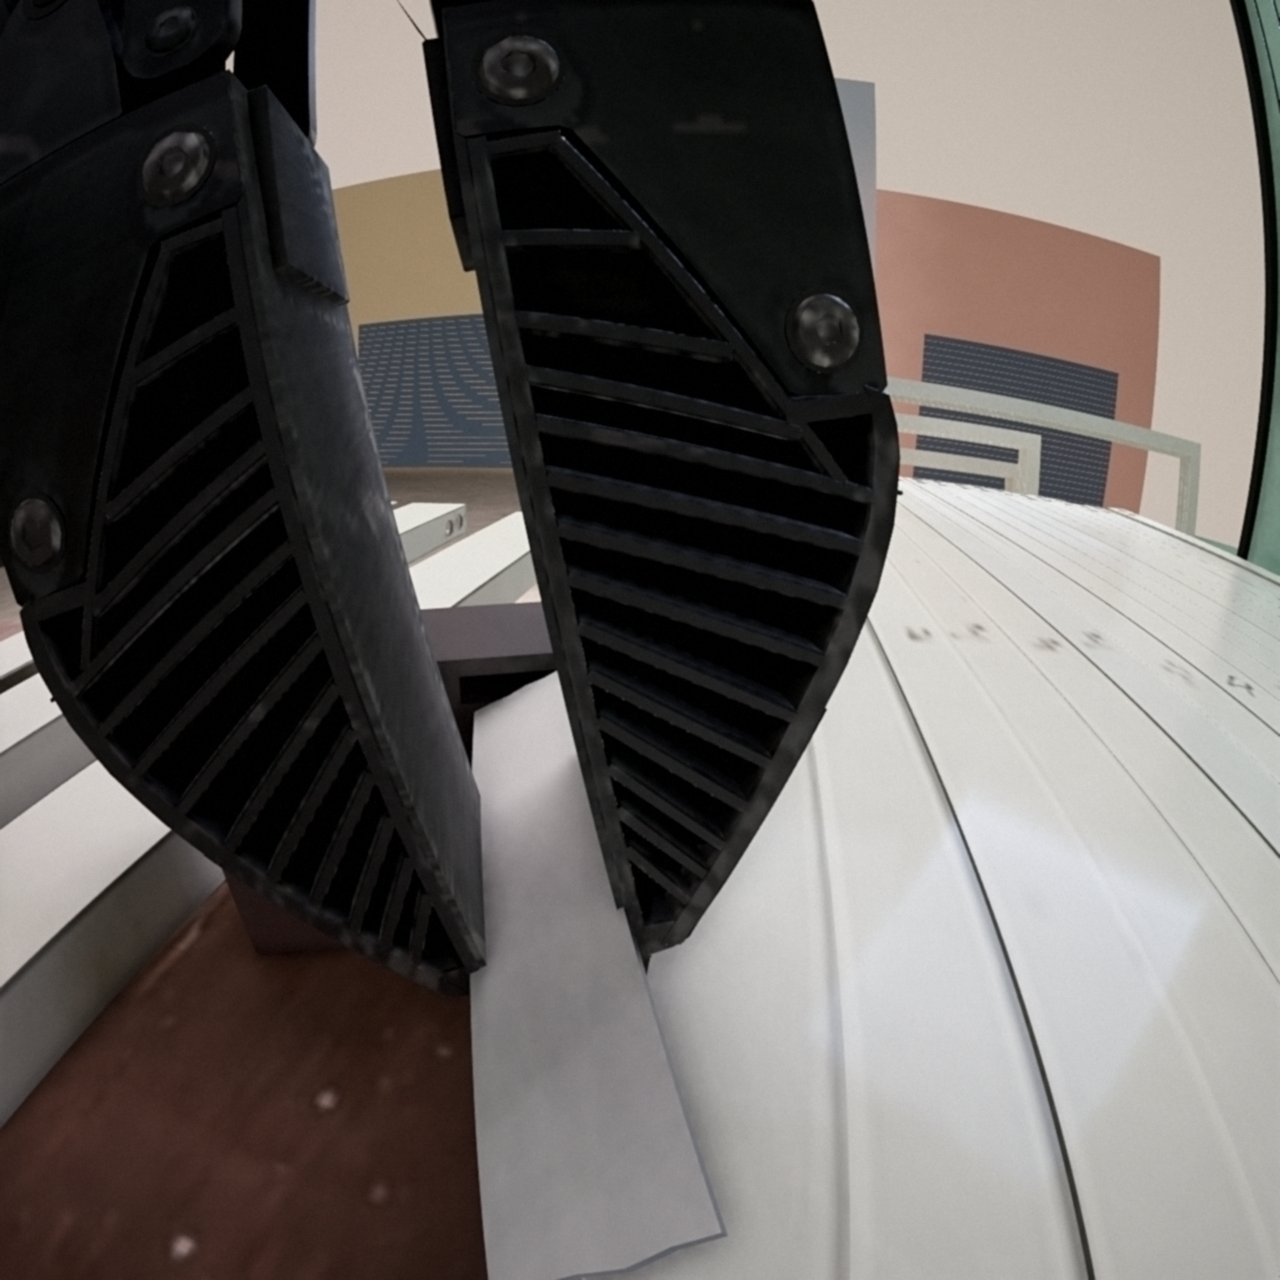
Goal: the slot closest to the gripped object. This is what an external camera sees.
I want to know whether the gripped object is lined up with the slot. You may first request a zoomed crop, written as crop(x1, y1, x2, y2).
crop(340, 590, 720, 970)
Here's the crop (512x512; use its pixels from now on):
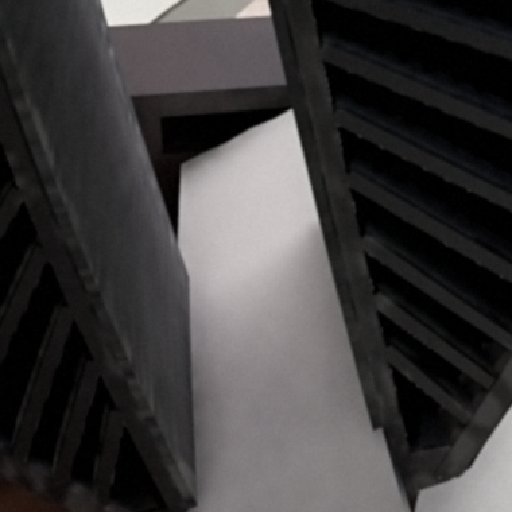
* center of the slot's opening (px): [241, 129]
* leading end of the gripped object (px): [241, 138]
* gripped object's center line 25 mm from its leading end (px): [254, 268]
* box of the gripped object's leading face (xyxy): [181, 104, 302, 171]
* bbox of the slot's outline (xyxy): [159, 104, 320, 154]
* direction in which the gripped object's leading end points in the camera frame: [-0.20, -0.35, 0.92]
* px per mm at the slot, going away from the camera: 8.4
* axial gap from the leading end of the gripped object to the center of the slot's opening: 2.0 mm
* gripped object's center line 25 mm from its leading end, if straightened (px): [278, 269]
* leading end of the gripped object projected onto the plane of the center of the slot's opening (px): [239, 130]
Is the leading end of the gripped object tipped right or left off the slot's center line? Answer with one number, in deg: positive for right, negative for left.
4
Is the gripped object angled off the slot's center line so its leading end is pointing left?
no
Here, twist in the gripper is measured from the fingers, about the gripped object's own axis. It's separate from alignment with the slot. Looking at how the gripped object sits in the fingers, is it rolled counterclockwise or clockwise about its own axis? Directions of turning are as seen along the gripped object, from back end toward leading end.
counterclockwise
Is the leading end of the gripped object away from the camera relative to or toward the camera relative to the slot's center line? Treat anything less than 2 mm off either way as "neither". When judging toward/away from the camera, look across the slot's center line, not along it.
neither
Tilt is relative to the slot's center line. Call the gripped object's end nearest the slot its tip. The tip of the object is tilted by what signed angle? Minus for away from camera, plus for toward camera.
-2°
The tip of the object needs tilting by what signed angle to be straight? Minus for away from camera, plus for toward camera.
+2°
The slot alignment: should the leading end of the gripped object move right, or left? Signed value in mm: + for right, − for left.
0.2
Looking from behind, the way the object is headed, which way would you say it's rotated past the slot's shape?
Counterclockwise.
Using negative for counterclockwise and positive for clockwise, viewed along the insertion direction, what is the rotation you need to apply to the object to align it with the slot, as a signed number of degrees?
+26°
